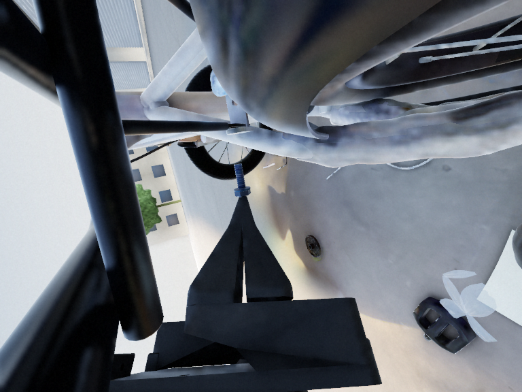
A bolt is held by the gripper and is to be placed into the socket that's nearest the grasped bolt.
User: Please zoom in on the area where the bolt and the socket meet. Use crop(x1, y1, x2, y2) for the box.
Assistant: crop(180, 120, 280, 220)
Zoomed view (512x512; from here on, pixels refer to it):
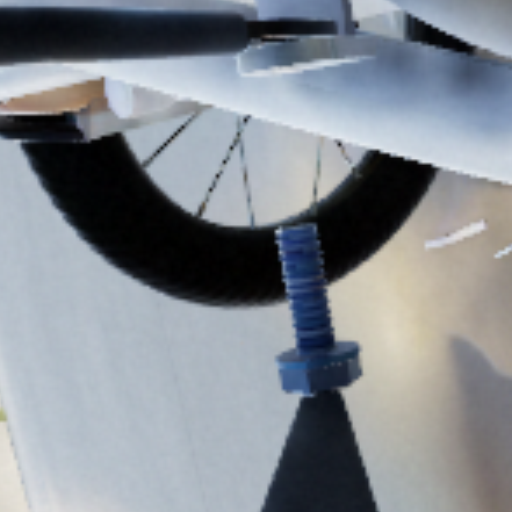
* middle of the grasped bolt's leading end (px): (295, 227)
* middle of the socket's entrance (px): (287, 67)
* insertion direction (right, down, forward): [-0.14, -0.96, -0.24]
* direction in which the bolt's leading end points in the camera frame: [-0.15, -0.96, -0.24]
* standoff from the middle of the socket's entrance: 20.3 mm
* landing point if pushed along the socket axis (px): (269, 71)
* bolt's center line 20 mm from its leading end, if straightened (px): (320, 371)
